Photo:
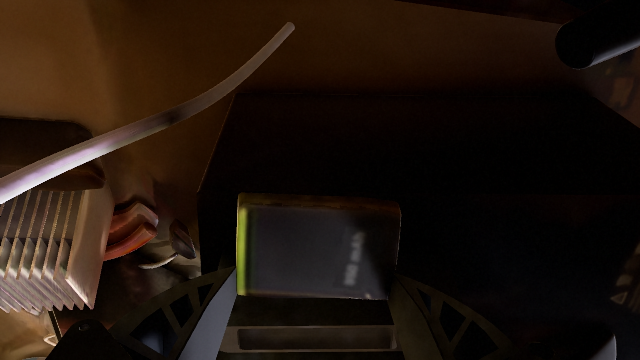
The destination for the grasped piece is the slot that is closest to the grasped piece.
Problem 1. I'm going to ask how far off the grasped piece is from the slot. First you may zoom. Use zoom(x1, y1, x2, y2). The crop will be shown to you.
zoom(150, 70, 440, 360)
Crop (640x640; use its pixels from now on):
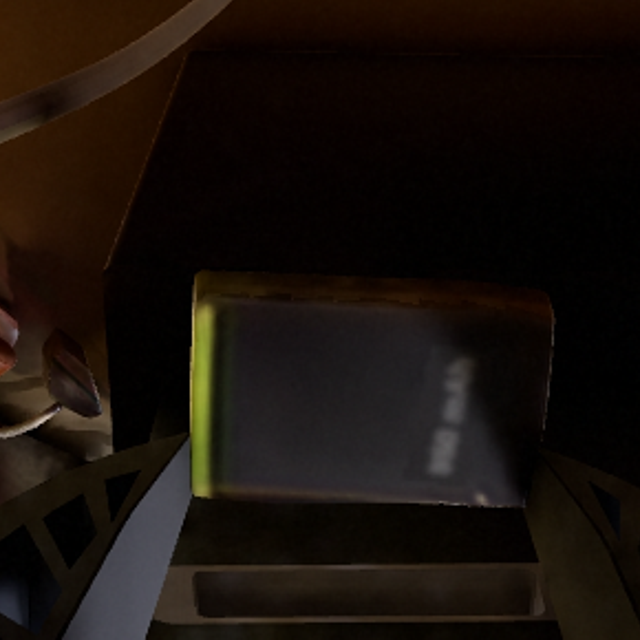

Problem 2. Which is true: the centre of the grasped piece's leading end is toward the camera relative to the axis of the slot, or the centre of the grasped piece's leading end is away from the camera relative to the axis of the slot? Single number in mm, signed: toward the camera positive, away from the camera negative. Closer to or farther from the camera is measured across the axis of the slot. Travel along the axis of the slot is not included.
0

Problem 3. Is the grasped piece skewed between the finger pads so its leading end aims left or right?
Right

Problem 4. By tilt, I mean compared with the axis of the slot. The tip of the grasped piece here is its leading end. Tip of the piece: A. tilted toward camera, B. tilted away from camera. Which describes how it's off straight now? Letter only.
A

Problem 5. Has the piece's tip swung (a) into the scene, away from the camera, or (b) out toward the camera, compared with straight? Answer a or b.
b

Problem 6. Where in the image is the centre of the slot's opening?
(365, 592)

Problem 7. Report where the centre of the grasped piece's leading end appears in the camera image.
(364, 497)

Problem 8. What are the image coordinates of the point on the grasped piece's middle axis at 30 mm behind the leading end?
(365, 335)

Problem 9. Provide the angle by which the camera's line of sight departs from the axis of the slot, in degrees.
42°

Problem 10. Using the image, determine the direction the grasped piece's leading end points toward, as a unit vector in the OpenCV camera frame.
[-0.01, 0.93, 0.37]

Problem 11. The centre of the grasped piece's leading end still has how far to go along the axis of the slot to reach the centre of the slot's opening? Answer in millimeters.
22 mm

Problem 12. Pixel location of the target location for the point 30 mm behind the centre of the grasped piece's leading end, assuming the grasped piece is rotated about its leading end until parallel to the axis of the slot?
(363, 350)

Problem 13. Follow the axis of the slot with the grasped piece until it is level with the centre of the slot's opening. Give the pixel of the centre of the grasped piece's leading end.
(365, 591)
